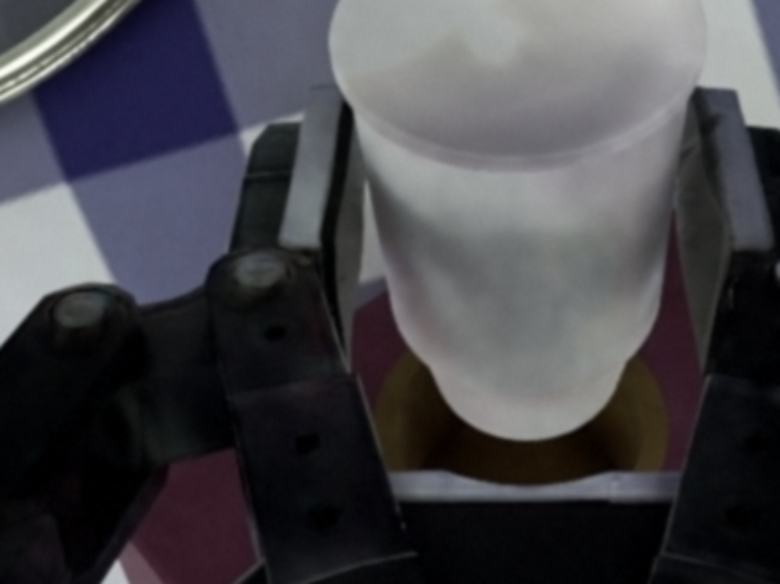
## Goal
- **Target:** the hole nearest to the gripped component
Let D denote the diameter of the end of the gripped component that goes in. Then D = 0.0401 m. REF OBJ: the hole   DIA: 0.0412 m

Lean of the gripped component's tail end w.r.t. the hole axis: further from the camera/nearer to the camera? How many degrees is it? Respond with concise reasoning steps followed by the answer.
Leading end at [528, 370]
50 mm back along its center line: [521, 144]
If it were straight, that would be at [534, 151]
The difference has a component of 6.8 px further from the camera
At about 5.5 px/mm, that's 6.8 / 5.5 = 1.2 mm
Its tail end leans asin(1.2 / 50) = 1° that way, so its leading end points nearer to the camera
So: Further, 1°
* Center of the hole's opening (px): [520, 422]
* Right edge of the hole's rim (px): [644, 425]
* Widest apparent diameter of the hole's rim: 247 px
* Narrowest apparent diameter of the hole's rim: 208 px
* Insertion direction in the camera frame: [-0.02, 0.64, 0.77]
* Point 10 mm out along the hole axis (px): [521, 388]
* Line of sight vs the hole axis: 33°
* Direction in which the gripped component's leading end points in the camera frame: [0.01, 0.66, 0.75]
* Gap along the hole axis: 15.7 mm
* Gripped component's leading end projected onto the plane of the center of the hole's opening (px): [526, 424]
